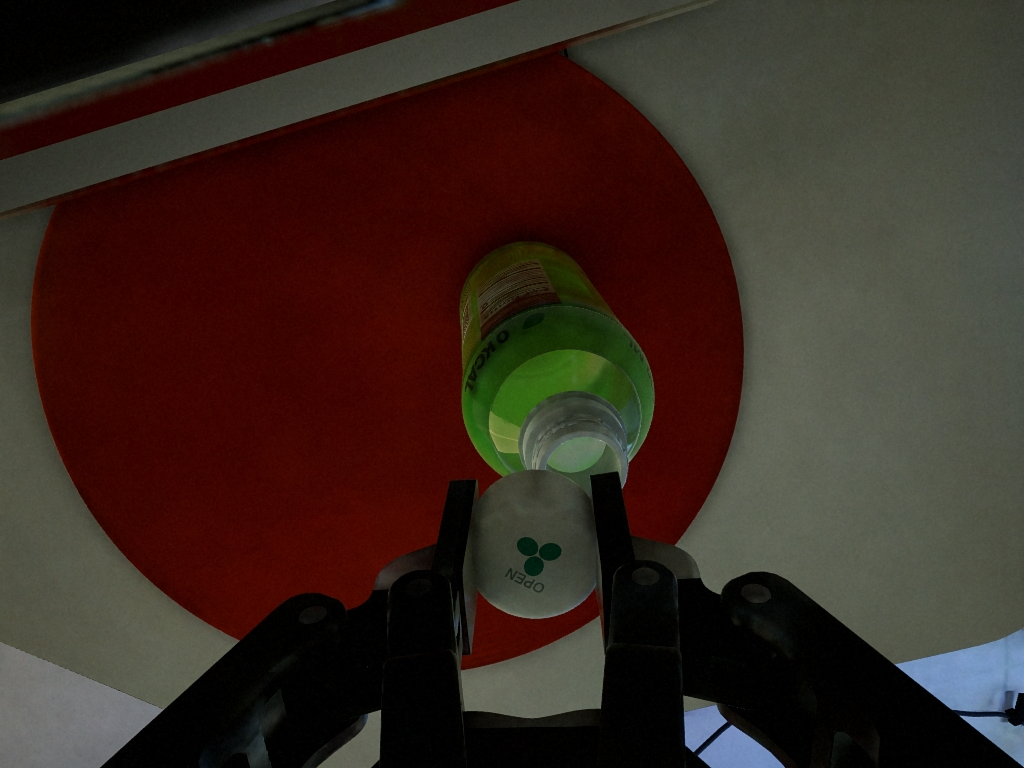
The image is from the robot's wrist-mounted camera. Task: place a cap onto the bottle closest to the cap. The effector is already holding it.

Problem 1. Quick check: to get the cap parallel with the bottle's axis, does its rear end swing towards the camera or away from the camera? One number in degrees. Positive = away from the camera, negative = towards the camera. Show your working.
Leading end at x=534, y=524
10 mm back along its center line: x=535, y=546
If it were straight, that would be at x=538, y=546
The difference has a component of 1.3 px towards the camera
At about 3.87 px/mm, that's 1.3 / 3.87 = 0.3 mm
Its rear end leans asin(0.3 / 10) = 2° that way, so its leading end points away from the camera
Final answer: 2
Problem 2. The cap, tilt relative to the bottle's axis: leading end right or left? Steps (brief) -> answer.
Leading end at x=534, y=524
10 mm back along its center line: x=535, y=546
If it were straight, that would be at x=538, y=546
The difference has a component of 3.5 px left
At about 4.41 px/mm, that's 3.5 / 4.41 = 0.8 mm
Its rear end leans asin(0.8 / 10) = 5° that way, so its leading end points right
Final answer: Right
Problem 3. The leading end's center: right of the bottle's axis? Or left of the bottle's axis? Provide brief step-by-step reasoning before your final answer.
Leading end at x=534, y=524, bottle at x=582, y=472
Gap along the axis ≈ 27.8 mm
Pushed straight on, it lands at x=525, y=474
Its miss has a component of 55.8 px left
Scale that way ≈ 3.67 px/mm
Offset = 55.8 / 3.67 = 15.2 mm
Final answer: Left
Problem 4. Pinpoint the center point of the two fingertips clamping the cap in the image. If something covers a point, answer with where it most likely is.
x=534, y=510
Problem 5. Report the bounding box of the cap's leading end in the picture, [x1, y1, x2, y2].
[472, 467, 597, 579]
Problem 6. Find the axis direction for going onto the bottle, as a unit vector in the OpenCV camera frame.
[-0.06, -0.32, 0.94]
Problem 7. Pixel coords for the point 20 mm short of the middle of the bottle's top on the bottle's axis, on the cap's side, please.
x=594, y=507
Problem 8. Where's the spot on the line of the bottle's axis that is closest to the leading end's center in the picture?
x=599, y=522
